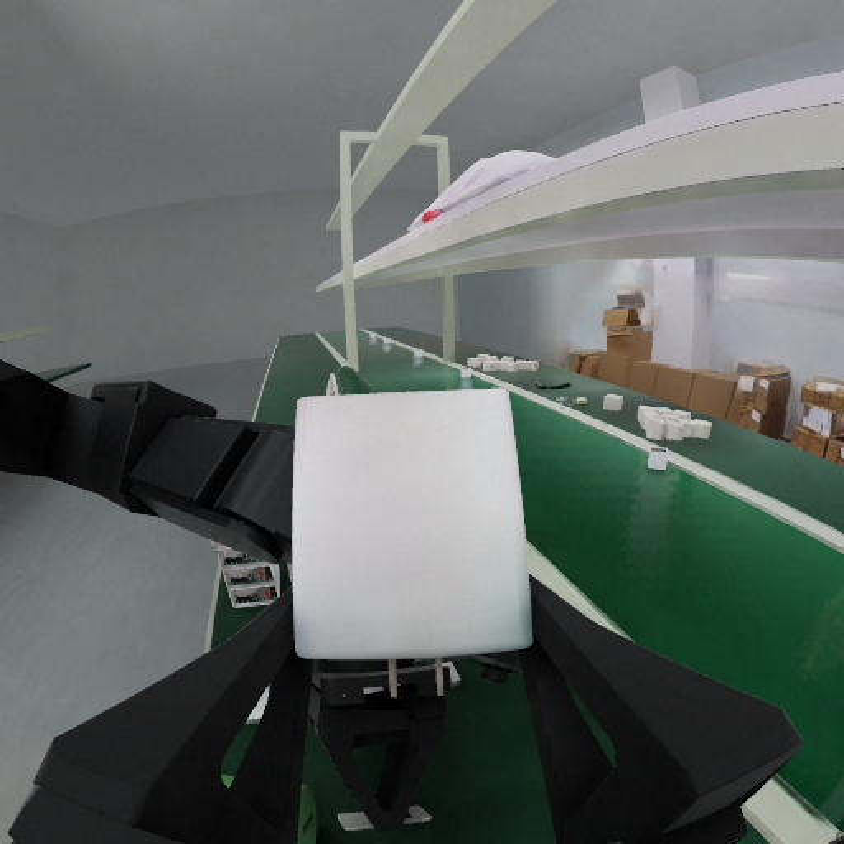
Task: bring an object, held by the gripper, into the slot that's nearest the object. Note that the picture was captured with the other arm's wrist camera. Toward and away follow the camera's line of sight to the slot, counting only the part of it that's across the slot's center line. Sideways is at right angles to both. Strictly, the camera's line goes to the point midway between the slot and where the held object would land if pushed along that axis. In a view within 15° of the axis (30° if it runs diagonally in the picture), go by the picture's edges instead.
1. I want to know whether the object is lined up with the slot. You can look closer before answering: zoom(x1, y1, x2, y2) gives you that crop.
zoom(250, 654, 440, 844)
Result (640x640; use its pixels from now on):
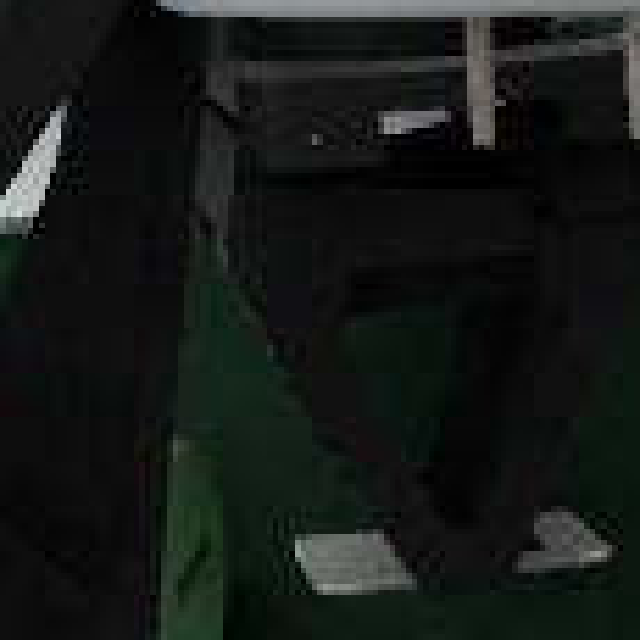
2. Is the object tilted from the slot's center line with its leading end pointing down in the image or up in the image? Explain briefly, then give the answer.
Leading end at (304, 566)
50 mm back along its center line: (585, 533)
If it were straight, that would be at (604, 560)
The difference has a component of 29.8 px up in the image
At about 5.09 px/mm, that's 29.8 / 5.09 = 5.9 mm
Its back end leans asin(5.9 / 50) = 7° that way, so its leading end points down in the image
Answer: Down
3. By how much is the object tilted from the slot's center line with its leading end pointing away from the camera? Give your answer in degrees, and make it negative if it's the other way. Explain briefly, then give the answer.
If it were straight, the object would be seen about 80° from end-on
It's seen about 98° from end-on
Its back end leans 98 - 80 = 18° away from the camera, so its leading end points towards the camera
Answer: -18
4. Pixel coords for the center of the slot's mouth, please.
(193, 569)
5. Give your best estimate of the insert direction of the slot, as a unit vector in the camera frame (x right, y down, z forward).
[-1.00, 0.05, -0.05]
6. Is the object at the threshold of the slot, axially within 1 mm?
No
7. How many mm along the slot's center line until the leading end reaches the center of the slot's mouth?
17.9 mm
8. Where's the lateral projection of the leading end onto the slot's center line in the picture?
(299, 575)
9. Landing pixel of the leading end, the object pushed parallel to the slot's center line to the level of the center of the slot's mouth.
(199, 560)
